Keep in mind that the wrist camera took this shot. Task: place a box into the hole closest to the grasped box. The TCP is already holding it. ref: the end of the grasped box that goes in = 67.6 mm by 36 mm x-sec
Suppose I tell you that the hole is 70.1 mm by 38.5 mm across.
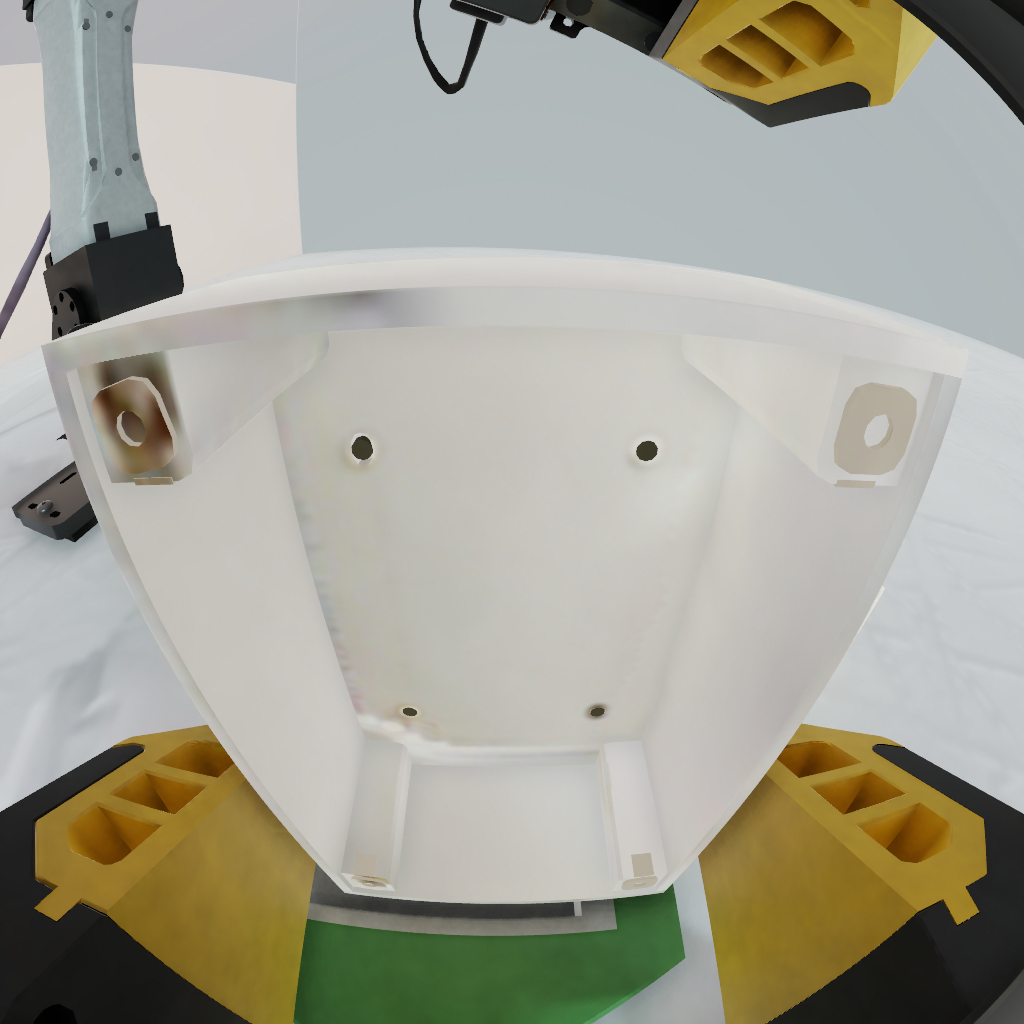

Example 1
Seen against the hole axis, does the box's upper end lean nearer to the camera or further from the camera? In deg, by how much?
0.6 degrees nearer

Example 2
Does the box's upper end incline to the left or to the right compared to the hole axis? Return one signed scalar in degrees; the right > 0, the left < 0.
-0.6

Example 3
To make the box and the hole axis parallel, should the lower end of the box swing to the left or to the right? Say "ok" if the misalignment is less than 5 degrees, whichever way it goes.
ok

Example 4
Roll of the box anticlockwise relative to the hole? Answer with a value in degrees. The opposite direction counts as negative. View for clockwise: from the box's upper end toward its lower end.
-0.4

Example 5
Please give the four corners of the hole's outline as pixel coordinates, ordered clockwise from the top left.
x=310, y=767, x=569, y=777, x=581, y=915, x=282, y=897

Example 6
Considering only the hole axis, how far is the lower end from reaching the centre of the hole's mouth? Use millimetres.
12.2 mm

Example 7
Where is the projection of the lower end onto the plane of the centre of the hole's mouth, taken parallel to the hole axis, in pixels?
x=503, y=846
